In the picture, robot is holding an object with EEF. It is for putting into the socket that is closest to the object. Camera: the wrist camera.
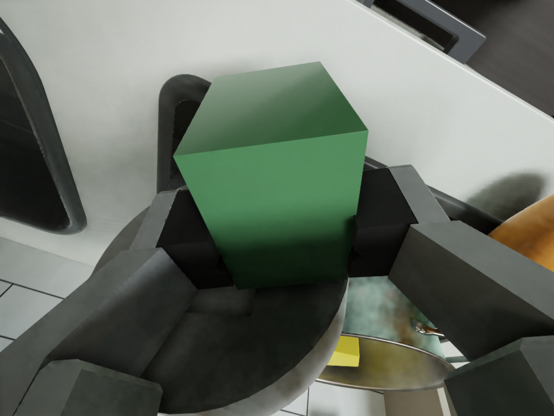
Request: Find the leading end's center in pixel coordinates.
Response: (286, 226)
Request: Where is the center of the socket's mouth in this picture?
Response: (216, 244)
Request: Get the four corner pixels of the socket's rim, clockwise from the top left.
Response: (195, 200), (273, 198), (250, 316), (138, 309)
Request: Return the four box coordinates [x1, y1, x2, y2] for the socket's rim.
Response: [138, 198, 273, 316]
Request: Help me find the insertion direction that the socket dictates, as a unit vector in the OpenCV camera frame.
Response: [0.15, 0.71, 0.68]
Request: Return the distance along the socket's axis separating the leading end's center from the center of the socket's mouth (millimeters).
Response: 5.2 mm
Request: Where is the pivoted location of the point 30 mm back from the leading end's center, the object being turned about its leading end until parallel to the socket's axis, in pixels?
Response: (268, 131)
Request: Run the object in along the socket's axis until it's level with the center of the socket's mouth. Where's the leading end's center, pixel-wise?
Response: (288, 237)
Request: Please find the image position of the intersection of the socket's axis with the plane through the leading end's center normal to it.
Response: (210, 234)
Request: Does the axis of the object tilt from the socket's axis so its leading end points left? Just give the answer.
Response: Yes
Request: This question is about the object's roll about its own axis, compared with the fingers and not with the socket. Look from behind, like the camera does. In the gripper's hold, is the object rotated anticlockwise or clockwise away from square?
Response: It's rotated anticlockwise by 2 degrees.
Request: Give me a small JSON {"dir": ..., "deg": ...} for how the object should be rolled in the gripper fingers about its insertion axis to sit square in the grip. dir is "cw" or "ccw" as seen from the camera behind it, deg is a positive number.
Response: {"dir": "cw", "deg": 2}
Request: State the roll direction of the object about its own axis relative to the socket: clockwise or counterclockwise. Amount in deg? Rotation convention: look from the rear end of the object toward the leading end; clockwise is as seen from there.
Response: Counterclockwise, 9°
